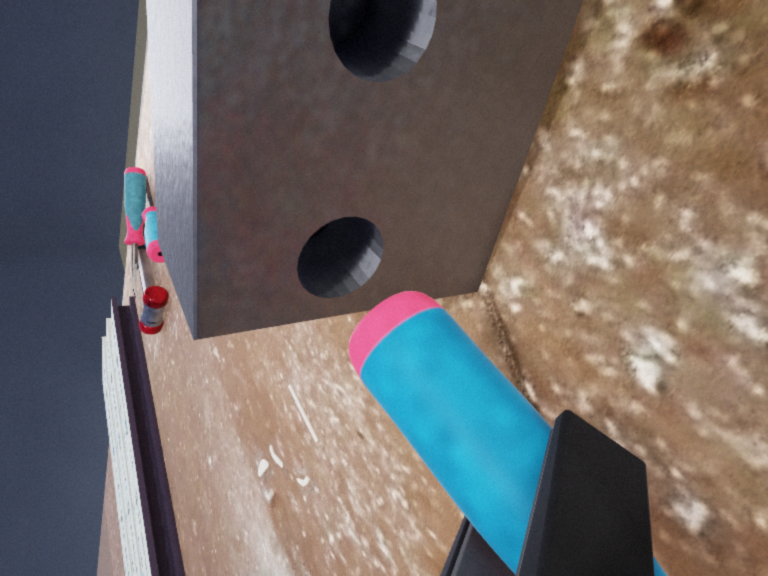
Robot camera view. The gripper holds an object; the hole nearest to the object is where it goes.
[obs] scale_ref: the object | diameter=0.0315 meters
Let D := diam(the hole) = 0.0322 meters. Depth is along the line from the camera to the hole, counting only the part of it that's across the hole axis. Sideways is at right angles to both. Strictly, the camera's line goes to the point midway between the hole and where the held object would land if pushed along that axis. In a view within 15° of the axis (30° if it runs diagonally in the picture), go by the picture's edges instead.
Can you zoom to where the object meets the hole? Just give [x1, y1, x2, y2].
[230, 130, 620, 520]
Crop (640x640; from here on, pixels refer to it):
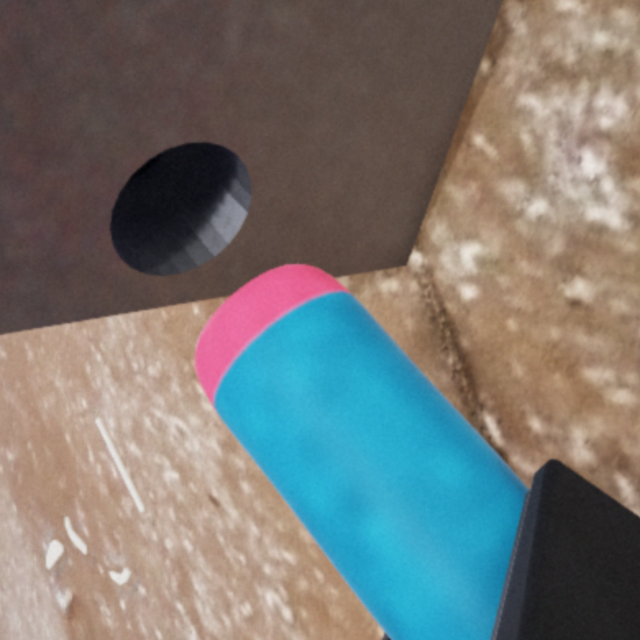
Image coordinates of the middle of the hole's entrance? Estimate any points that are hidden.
(183, 211)
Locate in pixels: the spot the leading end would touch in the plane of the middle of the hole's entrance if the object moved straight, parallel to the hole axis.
(177, 220)
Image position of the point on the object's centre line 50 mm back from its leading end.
(441, 540)
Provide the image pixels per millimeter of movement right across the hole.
4.8
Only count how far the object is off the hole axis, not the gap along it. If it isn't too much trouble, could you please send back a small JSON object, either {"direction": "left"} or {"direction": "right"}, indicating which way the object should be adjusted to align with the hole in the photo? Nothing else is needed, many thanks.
{"direction": "right"}
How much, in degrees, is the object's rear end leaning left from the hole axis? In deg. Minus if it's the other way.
-0.8
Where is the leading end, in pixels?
(252, 314)
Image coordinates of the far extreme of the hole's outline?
(217, 254)
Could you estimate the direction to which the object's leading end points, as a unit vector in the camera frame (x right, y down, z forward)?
[-0.58, -0.67, 0.46]
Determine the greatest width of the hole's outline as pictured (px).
156 px
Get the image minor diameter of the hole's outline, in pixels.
116 px
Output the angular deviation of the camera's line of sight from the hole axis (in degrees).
41.9°
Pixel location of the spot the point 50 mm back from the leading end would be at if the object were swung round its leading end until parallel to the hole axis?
(423, 526)
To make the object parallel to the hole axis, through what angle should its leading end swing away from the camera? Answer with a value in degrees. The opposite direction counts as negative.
15.1
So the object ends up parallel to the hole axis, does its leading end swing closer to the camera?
No
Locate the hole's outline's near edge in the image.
(144, 163)
